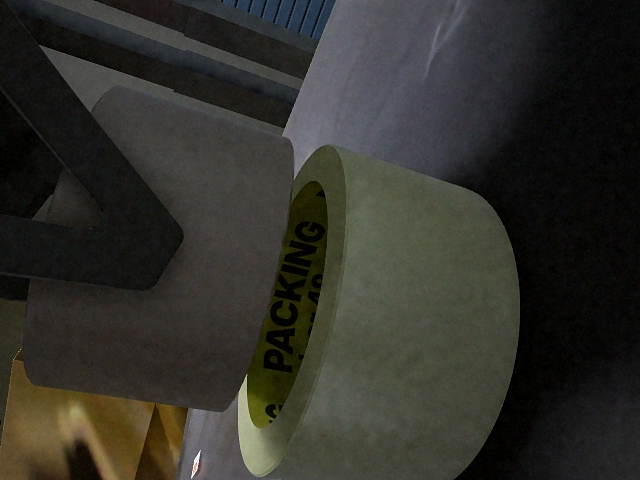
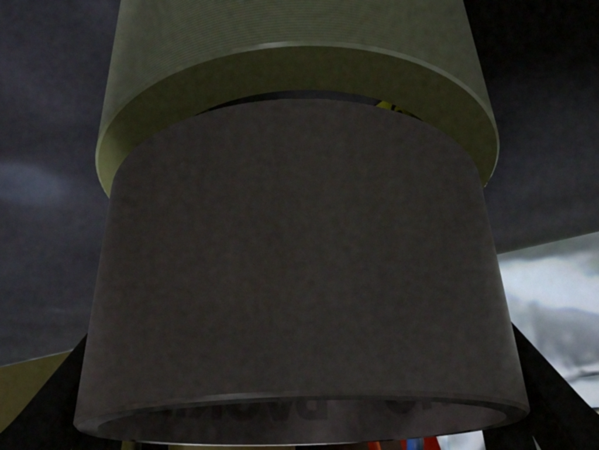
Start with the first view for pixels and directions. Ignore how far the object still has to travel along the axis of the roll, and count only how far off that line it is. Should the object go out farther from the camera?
No
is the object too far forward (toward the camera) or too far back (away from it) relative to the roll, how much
too far back, 2.0 mm
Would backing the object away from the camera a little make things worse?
Yes
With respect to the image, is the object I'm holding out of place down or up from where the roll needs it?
up
